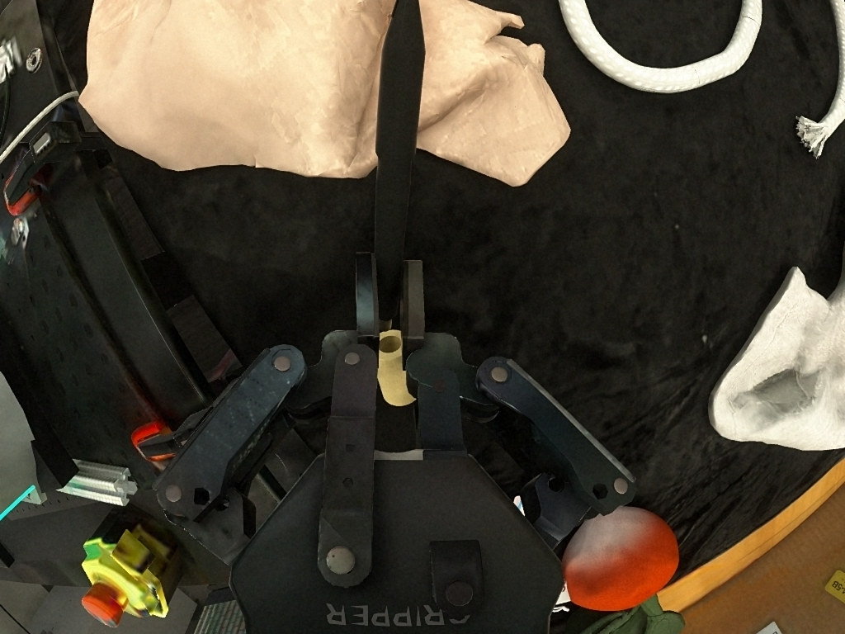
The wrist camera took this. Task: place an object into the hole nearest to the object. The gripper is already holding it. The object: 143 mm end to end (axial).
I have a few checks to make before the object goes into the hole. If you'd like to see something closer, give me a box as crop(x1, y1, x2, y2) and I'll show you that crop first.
crop(300, 220, 450, 370)
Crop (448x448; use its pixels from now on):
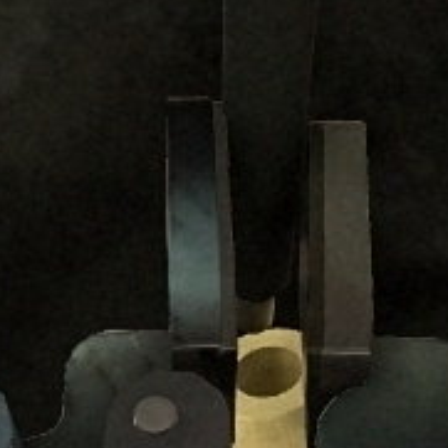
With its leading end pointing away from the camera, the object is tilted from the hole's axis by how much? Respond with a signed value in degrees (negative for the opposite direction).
21
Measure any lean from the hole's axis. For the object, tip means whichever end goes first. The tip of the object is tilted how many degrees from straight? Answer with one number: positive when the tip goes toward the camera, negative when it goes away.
-21°
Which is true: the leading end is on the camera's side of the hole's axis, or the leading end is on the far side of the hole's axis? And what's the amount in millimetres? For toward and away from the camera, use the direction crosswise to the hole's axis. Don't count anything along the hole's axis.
0.6 mm to the camera's side
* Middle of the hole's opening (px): x=267, y=371
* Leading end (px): x=253, y=316
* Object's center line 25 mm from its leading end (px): x=257, y=222
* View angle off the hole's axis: 47 degrees
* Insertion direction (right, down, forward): [0.13, 0.75, 0.65]
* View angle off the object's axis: 30 degrees
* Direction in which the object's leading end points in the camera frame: [-0.10, 0.51, 0.85]
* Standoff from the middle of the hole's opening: 12.3 mm
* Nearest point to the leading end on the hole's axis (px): x=253, y=313
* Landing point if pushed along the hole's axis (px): x=267, y=374
